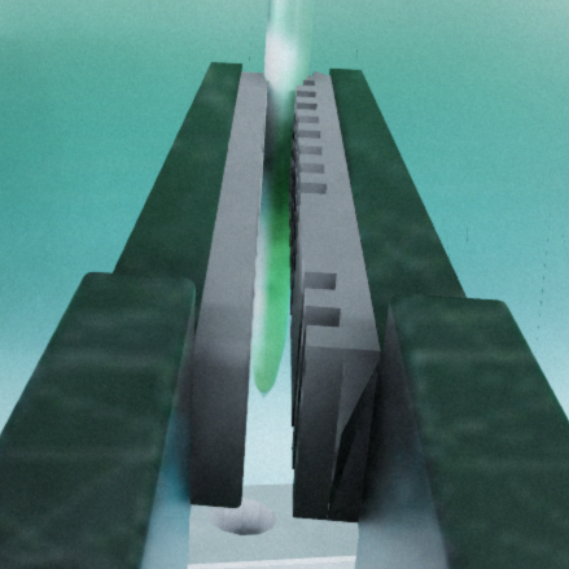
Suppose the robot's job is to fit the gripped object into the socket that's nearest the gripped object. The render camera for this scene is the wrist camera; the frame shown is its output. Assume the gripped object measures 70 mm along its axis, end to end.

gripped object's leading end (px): x=263, y=399
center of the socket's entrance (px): x=241, y=515
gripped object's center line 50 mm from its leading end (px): x=288, y=32
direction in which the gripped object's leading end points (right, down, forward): [-0.03, 0.90, 0.43]
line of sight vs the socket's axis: 61°
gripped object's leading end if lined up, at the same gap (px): x=251, y=397
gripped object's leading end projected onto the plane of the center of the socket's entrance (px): x=253, y=518
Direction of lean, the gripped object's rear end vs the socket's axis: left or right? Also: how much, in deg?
left, 1°
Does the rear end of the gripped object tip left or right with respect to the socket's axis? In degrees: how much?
left, 1°
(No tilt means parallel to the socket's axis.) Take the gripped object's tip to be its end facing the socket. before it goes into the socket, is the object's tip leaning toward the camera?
no
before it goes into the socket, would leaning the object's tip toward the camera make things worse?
no
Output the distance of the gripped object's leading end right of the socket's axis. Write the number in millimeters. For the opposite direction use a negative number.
1.6
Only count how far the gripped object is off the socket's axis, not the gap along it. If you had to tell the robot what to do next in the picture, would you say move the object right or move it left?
I'd say move it left.
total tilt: 18°
